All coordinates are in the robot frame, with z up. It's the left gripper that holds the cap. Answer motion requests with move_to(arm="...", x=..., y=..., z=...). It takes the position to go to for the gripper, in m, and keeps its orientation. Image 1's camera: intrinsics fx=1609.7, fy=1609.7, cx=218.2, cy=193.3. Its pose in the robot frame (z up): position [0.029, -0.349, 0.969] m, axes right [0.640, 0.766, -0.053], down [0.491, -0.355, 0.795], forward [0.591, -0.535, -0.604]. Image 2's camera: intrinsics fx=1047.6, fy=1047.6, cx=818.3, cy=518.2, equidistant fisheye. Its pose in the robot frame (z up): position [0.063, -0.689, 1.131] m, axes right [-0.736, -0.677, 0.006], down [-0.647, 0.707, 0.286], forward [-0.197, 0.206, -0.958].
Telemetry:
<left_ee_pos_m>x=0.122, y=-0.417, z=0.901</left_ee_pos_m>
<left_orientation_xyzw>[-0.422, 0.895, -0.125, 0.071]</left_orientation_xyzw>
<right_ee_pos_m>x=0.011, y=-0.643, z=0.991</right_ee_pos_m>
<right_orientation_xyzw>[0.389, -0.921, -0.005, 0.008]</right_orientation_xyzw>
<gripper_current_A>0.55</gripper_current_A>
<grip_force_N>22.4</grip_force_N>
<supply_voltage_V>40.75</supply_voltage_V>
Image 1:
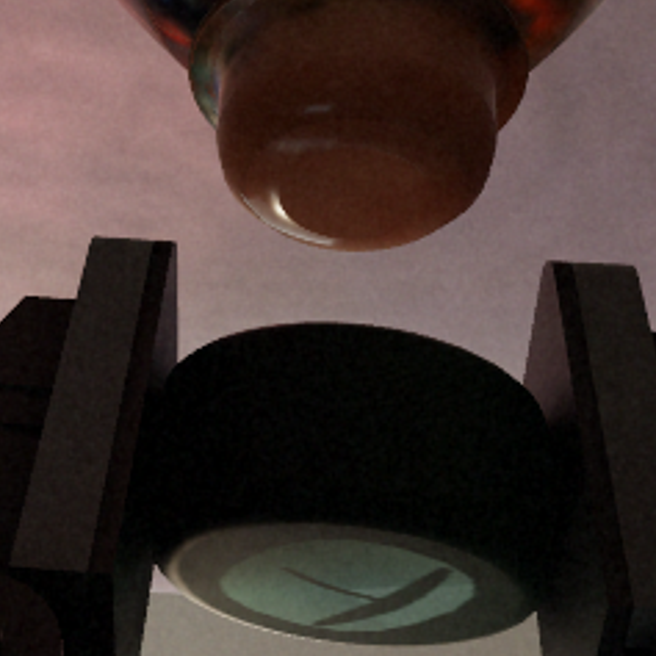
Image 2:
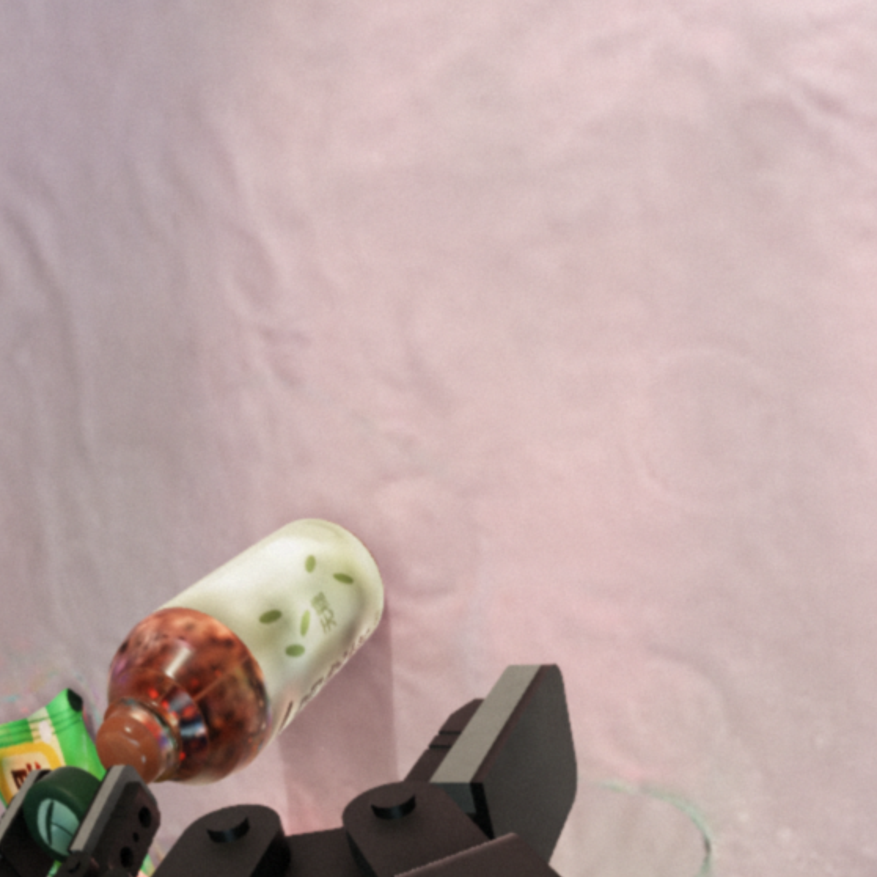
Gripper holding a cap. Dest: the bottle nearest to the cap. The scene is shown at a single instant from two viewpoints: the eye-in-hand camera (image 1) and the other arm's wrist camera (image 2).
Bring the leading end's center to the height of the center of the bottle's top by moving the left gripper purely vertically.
move_to(arm="left", x=0.122, y=-0.417, z=0.877)
